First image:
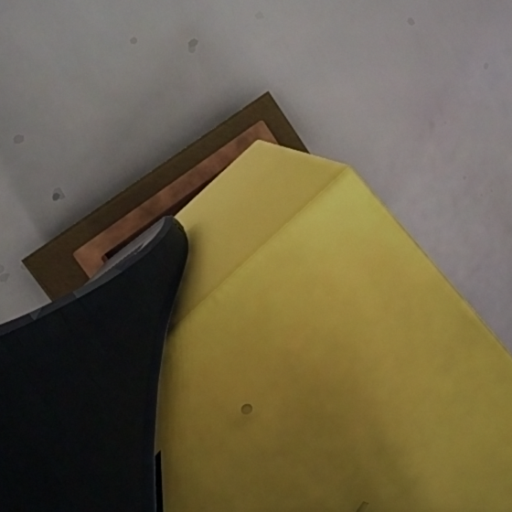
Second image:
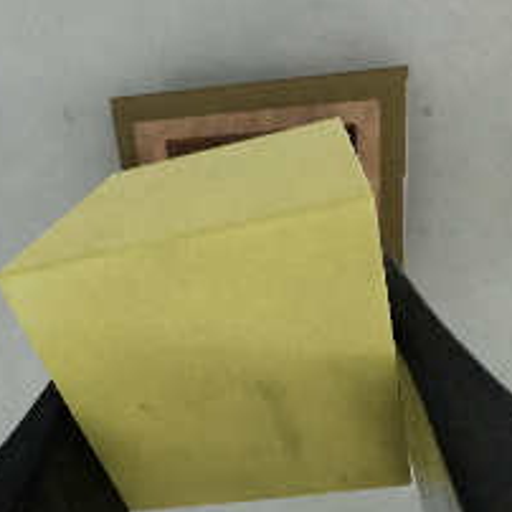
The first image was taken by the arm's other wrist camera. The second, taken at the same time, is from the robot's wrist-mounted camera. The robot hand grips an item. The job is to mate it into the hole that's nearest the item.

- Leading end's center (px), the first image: [250, 291]
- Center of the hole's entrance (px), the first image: [237, 275]
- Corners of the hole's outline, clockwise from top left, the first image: [99, 257], [258, 143], [358, 291], [215, 415]
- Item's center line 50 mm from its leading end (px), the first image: [305, 432]
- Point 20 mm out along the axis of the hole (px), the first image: [256, 291]
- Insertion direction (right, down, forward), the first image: [-0.21, 0.05, 0.98]
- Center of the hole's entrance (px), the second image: [259, 233]
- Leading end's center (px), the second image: [249, 251]
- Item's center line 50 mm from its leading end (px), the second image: [229, 363]
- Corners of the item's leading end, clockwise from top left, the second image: [111, 173], [340, 115], [372, 320], [183, 352]
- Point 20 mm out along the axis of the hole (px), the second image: [248, 249]
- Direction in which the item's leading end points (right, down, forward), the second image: [0.09, -0.51, 0.86]
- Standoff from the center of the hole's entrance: 17.8 mm
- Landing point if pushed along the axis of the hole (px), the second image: [259, 237]
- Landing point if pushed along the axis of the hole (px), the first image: [234, 277]

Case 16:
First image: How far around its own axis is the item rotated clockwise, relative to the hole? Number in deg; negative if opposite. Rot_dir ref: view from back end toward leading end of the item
-8

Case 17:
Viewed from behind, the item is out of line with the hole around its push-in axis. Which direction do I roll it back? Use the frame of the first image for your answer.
Clockwise

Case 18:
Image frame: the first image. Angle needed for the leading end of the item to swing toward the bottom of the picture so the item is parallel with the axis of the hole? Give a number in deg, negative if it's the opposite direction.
9

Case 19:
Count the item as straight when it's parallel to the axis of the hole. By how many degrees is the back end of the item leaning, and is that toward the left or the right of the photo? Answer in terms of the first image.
6°, toward the left.

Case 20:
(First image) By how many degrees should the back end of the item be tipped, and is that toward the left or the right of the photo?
6°, toward the right.

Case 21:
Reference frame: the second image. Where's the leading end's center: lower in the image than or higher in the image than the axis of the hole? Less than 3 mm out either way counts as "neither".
neither

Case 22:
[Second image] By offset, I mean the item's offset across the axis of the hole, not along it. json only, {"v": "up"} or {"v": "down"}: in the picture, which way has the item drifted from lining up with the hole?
{"v": "down"}
